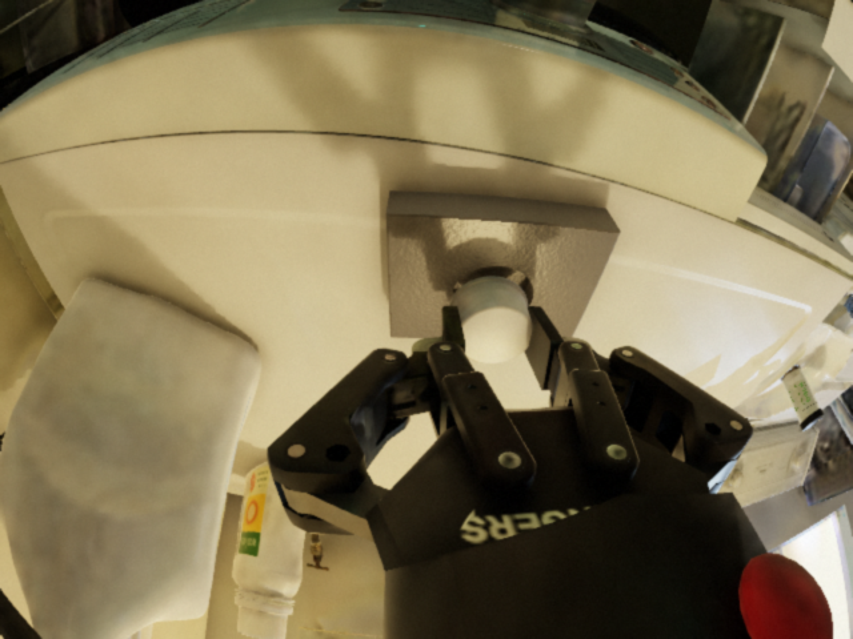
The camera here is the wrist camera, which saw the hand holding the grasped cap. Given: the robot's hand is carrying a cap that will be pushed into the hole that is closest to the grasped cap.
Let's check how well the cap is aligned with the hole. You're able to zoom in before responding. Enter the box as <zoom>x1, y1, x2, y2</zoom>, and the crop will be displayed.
<zoom>410, 230, 560, 380</zoom>
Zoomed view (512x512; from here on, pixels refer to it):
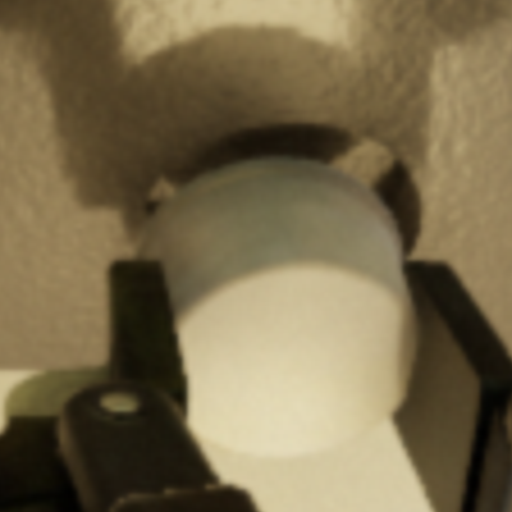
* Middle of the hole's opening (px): (282, 231)
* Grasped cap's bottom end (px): (267, 270)
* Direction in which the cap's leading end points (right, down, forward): [0.00, -0.63, 0.78]
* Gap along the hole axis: 6.7 mm
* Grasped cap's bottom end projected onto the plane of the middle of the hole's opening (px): (262, 235)
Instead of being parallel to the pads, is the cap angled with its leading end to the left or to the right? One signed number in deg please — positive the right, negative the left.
-0.3
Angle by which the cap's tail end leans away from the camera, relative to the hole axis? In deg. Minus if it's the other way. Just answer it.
-9.3
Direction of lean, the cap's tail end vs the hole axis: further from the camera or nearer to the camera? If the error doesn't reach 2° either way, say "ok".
Nearer
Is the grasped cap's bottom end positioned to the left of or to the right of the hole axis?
Left
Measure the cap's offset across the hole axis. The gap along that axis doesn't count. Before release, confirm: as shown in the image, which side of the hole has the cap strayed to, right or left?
Left
